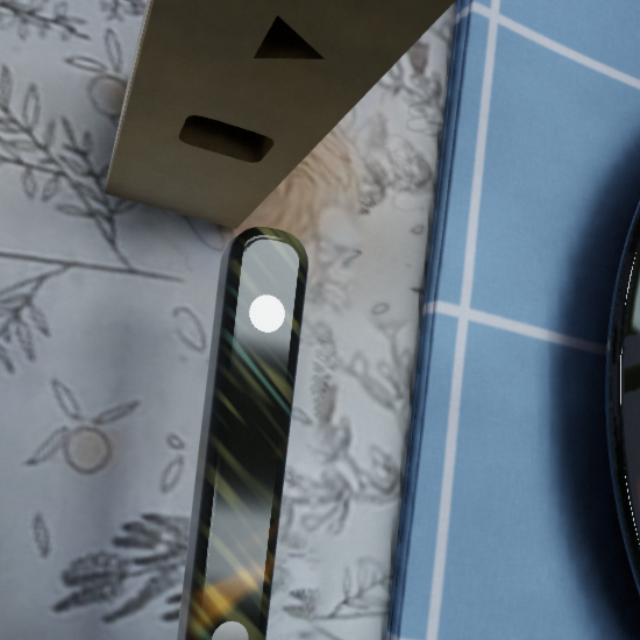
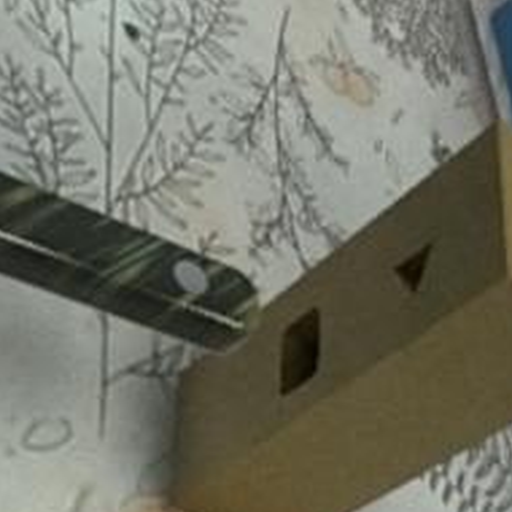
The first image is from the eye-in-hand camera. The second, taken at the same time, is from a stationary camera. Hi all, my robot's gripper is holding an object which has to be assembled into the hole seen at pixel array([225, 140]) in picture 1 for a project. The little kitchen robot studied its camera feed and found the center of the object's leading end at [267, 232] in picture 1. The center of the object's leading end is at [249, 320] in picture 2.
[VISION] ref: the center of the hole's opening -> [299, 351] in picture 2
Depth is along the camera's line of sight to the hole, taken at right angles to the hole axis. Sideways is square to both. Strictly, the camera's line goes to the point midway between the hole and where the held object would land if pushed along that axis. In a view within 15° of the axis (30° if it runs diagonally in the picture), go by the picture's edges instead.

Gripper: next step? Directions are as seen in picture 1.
Tilt the object's back end 3° left and 4° to the near side, pivoting on its leading end. Shift the object 9.1 mm left and 6.9 mm to the far side. Then slide it straight in.
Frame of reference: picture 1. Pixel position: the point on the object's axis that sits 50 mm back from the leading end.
[229, 566]
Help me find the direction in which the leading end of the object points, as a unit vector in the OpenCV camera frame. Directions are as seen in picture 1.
[0.11, -0.99, 0.09]
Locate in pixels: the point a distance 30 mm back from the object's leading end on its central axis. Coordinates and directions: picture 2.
[70, 250]
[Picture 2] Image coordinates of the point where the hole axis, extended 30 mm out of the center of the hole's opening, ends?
[150, 273]
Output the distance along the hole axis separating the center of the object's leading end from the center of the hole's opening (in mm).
16.8 mm
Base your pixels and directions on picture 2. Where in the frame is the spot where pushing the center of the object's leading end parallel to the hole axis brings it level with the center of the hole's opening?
[332, 363]
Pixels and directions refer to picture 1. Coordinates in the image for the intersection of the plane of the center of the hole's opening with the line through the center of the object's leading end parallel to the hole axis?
[284, 130]
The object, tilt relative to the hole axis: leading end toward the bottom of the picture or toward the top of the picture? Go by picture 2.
up
